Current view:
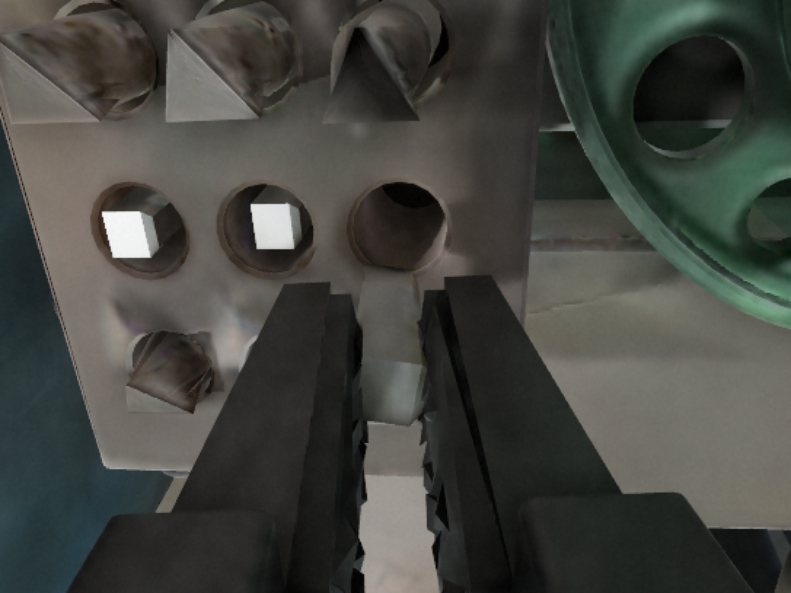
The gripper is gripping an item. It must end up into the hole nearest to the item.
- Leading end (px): (387, 292)
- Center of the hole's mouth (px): (399, 230)
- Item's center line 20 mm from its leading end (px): (391, 373)
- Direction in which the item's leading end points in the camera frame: [-0.01, -0.48, 0.87]
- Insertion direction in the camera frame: [0.10, -0.52, 0.85]
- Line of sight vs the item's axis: 21°
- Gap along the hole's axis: 13 mm
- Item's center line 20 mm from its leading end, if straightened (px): (365, 382)
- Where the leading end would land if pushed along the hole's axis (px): (397, 252)

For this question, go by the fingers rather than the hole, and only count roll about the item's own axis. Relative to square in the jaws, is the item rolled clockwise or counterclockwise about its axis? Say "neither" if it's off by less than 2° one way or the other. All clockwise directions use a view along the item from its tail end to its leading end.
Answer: Clockwise

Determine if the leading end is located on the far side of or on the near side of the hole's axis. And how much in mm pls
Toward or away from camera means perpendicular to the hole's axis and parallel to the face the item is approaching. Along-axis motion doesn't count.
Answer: Far side, 3 mm

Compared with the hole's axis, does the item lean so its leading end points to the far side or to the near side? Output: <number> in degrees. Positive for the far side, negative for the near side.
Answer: +4

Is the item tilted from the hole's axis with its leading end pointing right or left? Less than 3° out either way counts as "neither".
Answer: Left
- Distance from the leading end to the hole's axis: 3 mm
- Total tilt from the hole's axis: 7°
